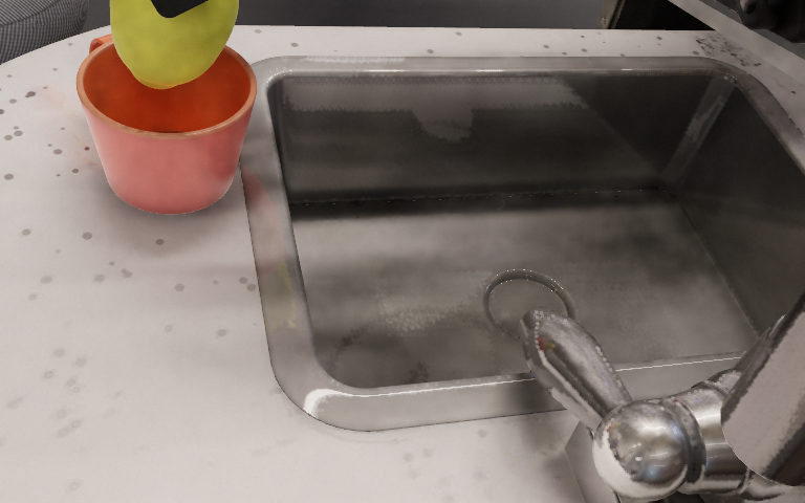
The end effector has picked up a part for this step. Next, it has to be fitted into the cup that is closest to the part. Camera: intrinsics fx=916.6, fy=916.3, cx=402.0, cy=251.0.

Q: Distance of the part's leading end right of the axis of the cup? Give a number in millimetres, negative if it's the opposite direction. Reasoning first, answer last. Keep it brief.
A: Lower end at (154, 79), cup at (168, 79)
Gap along the axis ≈ 0.6 mm
Pushed straight in, it lands at (154, 81)
Its miss has a component of 13.9 px left
Scale that way ≈ 3.13 px/mm
Offset = 13.9 / 3.13 = 4.4 mm
Final answer: -4.4
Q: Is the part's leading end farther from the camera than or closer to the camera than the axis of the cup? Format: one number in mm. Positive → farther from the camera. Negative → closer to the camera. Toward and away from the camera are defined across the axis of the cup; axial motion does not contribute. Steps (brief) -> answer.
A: Lower end at (154, 79), cup at (168, 79)
Gap along the axis ≈ 0.6 mm
Pushed straight in, it lands at (154, 81)
Its miss has a component of 1.5 px closer to the camera
Scale that way ≈ 1.85 px/mm
Offset = 1.5 / 1.85 = 0.8 mm
Final answer: -0.8
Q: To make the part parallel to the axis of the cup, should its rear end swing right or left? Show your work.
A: Lower end at (154, 79)
20 mm back along its center line: (166, 30)
If it were straight, that would be at (152, 27)
The difference has a component of 13.8 px right
At about 3.3 px/mm, that's 13.8 / 3.3 = 4.2 mm
Its rear end leans asin(4.2 / 20) = 12° that way, so its lower end points left
Final answer: left
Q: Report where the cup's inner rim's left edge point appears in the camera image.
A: (82, 78)
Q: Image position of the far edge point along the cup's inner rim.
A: (166, 32)
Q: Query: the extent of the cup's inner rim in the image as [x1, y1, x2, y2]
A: [83, 33, 250, 132]
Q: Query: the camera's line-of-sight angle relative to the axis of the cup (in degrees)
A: 53°
